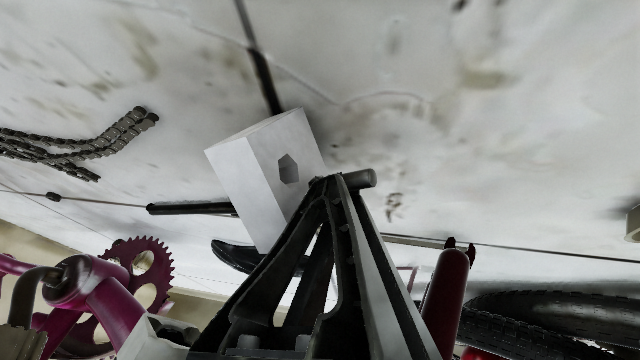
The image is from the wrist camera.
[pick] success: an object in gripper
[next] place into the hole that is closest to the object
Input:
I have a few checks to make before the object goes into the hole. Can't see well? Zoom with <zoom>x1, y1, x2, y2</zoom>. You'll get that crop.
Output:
<zoom>240, 80, 410, 250</zoom>
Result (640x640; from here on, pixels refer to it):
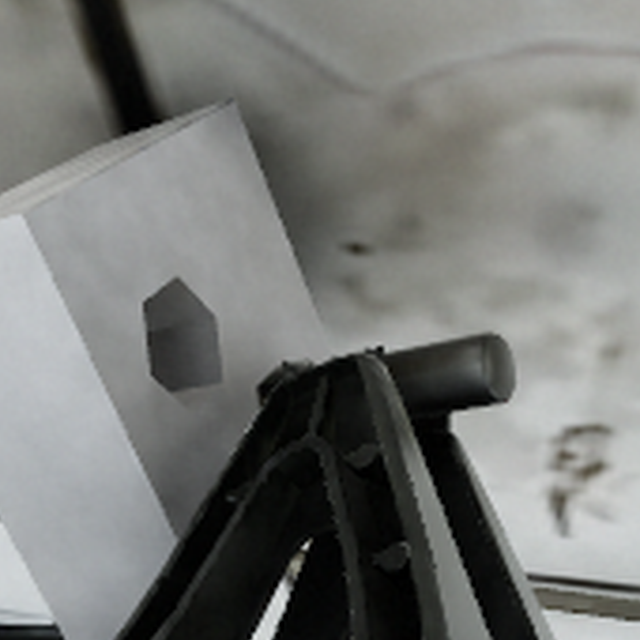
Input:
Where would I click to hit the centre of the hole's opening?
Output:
(184, 344)
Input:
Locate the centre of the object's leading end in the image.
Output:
(278, 409)
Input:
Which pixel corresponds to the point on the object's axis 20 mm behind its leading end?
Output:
(412, 383)
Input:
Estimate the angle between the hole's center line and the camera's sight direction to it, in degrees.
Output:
54
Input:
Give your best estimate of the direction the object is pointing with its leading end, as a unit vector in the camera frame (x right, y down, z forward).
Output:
[-0.80, 0.17, 0.57]
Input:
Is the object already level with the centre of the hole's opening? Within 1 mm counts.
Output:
No
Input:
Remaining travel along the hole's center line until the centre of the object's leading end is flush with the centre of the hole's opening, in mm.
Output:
6.9 mm
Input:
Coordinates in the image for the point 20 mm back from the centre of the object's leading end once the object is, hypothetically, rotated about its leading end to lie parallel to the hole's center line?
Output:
(419, 386)
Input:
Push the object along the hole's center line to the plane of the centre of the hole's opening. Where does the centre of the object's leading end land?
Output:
(234, 416)
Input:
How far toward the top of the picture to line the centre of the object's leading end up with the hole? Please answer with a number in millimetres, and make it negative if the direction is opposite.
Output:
+10.2
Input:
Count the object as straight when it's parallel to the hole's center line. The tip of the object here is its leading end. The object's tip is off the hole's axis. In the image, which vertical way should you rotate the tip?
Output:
Up
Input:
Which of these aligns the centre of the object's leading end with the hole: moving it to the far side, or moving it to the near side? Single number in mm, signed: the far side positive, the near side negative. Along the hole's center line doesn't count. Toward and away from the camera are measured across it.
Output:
-7.8
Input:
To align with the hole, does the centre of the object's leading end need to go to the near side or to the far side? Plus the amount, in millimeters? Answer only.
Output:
7.8 mm to the near side
